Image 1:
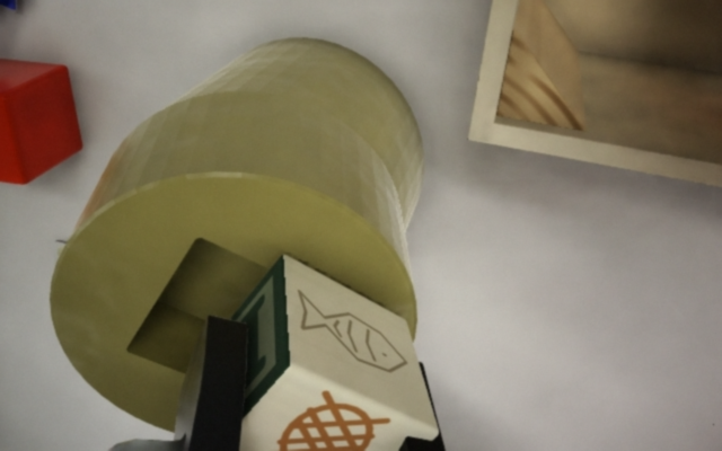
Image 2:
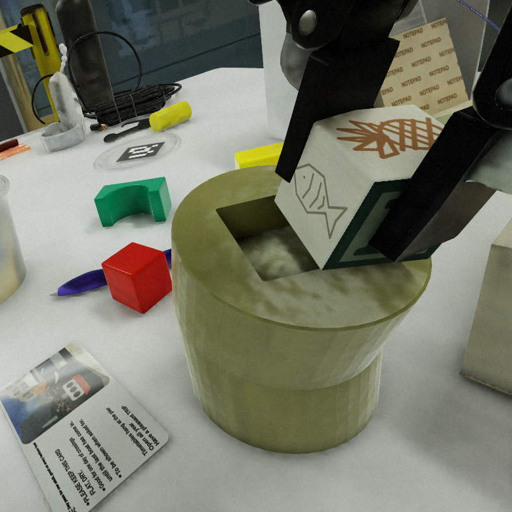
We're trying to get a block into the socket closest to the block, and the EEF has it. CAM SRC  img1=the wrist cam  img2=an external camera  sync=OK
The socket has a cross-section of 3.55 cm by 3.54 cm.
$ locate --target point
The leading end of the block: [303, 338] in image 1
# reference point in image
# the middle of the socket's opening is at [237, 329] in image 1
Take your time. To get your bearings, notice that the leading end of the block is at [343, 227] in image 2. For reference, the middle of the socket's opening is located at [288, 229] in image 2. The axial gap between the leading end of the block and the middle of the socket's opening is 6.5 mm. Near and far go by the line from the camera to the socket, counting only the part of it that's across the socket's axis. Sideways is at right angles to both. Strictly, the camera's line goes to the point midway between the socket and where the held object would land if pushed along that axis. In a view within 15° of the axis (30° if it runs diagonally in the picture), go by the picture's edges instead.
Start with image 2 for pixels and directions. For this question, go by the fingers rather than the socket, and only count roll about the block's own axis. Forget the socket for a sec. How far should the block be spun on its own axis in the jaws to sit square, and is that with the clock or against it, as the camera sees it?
15 degrees against the clock
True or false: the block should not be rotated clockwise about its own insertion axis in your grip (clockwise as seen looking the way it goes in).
True
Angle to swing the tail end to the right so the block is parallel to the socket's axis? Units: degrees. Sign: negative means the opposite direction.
-5
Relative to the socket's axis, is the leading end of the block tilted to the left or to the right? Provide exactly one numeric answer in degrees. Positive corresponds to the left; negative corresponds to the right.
+5
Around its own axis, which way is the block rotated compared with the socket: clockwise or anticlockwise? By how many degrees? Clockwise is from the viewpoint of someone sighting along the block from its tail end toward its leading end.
clockwise, 5°
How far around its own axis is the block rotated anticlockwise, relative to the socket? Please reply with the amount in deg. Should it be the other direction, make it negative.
-5
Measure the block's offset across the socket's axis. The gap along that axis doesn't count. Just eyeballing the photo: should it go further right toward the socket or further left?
It should go further left.
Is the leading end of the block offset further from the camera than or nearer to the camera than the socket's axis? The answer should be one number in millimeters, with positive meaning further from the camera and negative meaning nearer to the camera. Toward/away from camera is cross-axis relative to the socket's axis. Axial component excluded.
0
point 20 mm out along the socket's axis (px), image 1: [226, 403]
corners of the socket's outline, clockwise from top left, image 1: [197, 235], [353, 307], [271, 406], [125, 351]
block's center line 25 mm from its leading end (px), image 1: [310, 434]
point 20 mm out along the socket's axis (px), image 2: [301, 180]
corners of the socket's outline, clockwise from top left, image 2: [214, 209], [308, 187], [377, 254], [263, 282]
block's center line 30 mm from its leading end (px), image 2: [394, 139]
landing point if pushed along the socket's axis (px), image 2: [337, 243]
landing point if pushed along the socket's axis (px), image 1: [303, 316]
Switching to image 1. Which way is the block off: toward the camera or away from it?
Toward the camera, 5 mm.
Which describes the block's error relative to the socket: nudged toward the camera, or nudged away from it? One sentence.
It's nudged toward the camera.
